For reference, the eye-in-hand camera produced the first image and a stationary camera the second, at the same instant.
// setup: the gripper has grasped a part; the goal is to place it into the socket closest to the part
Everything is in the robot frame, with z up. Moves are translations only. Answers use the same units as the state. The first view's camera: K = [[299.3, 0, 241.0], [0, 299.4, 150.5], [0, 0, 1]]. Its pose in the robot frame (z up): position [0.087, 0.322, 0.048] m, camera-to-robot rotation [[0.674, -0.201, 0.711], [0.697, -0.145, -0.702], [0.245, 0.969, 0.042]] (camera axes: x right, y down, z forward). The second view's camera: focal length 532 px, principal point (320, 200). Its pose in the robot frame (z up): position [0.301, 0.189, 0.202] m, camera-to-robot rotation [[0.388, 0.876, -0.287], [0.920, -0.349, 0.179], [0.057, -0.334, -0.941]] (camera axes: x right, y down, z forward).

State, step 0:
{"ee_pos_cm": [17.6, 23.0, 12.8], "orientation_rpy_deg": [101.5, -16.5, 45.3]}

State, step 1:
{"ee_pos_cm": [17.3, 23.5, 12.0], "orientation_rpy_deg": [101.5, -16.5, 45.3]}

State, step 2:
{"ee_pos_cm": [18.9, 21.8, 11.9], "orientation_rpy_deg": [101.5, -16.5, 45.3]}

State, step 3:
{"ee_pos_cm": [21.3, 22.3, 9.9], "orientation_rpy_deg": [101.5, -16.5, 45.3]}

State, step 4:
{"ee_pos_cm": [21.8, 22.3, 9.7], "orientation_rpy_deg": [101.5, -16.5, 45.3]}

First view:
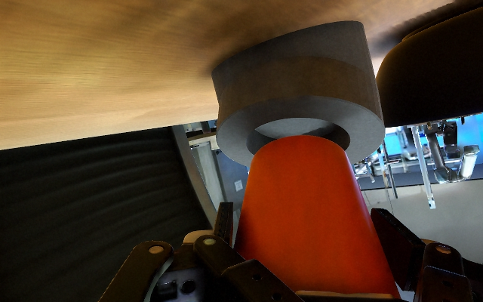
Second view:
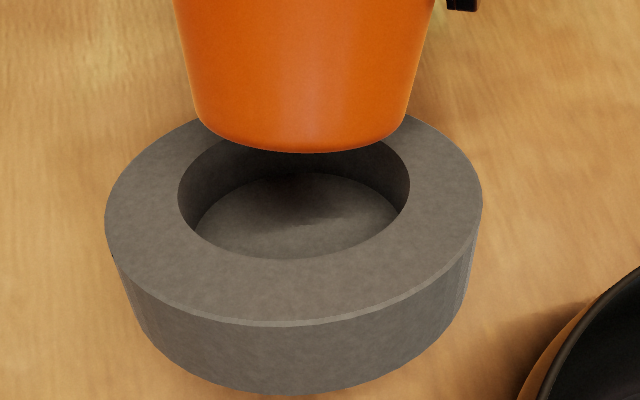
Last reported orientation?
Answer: [101.5, -16.5, 45.3]
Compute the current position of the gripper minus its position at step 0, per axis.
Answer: [4.2, -0.7, -3.1]
